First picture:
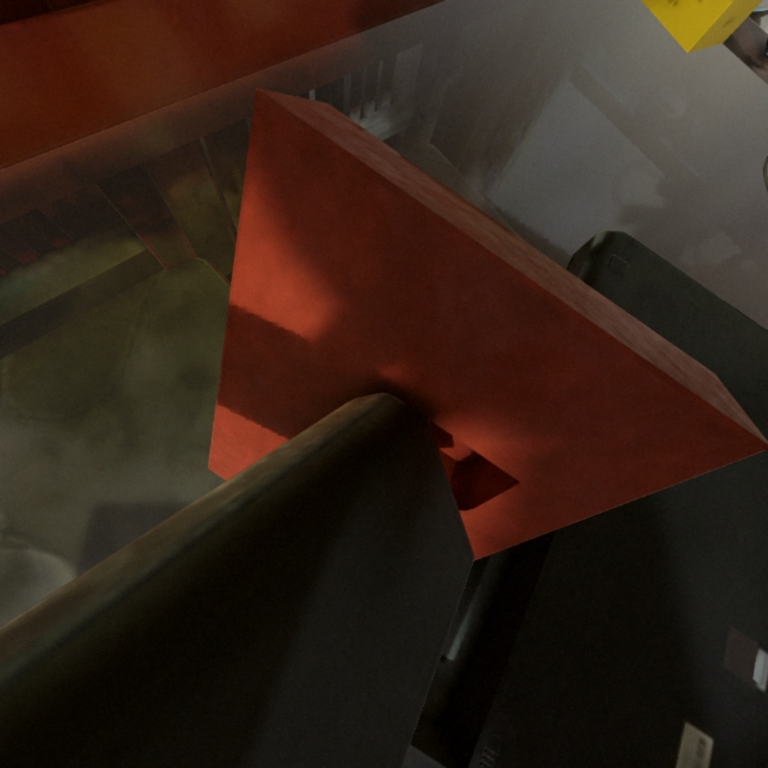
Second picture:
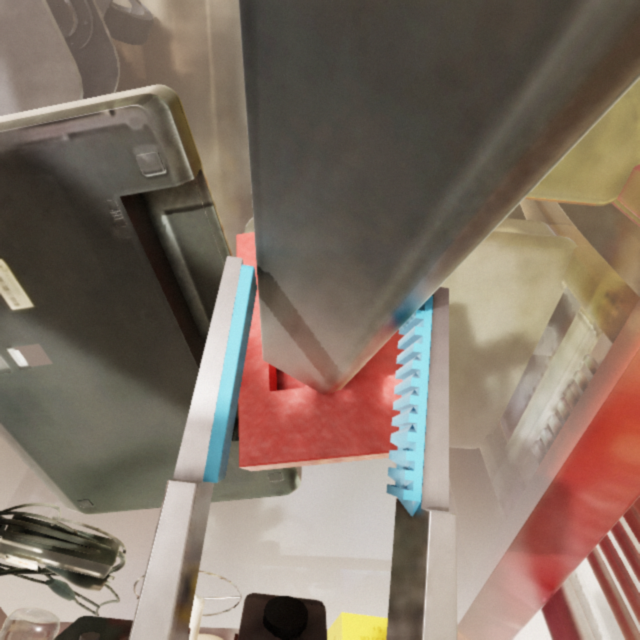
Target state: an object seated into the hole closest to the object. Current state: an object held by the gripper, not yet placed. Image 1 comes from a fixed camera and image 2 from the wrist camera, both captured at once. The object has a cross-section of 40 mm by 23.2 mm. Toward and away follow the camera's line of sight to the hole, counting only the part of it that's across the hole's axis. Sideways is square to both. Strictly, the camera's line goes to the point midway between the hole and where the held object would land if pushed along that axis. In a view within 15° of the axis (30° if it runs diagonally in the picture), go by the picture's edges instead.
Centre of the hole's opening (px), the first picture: (418, 455)
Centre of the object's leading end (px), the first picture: (401, 476)
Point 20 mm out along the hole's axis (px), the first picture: (390, 527)
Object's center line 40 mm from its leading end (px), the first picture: (251, 663)
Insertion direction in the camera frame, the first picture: [0.37, -0.55, 0.75]
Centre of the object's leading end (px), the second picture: (310, 360)
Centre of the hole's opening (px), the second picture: (308, 363)
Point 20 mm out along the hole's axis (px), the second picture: (301, 351)
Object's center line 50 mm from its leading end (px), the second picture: (321, 333)
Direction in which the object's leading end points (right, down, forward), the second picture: [-0.10, 0.29, 0.95]
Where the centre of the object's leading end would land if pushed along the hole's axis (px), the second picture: (313, 365)
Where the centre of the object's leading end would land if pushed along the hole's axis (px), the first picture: (413, 447)

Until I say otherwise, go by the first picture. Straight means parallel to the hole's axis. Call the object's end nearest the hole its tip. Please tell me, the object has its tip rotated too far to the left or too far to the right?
Too far to the right.

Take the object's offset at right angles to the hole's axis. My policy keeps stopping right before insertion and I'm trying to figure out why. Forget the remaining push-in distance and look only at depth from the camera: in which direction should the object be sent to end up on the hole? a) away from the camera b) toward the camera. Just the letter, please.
a

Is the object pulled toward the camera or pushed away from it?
pulled

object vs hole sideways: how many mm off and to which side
2 mm, left

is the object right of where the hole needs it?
no

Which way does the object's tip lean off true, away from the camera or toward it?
Away

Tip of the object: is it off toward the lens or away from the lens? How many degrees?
Away from the lens, 10°

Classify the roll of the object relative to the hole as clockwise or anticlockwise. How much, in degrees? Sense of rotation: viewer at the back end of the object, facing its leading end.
Clockwise, 34 degrees

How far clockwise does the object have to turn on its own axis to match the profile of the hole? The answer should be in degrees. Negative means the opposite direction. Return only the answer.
-34
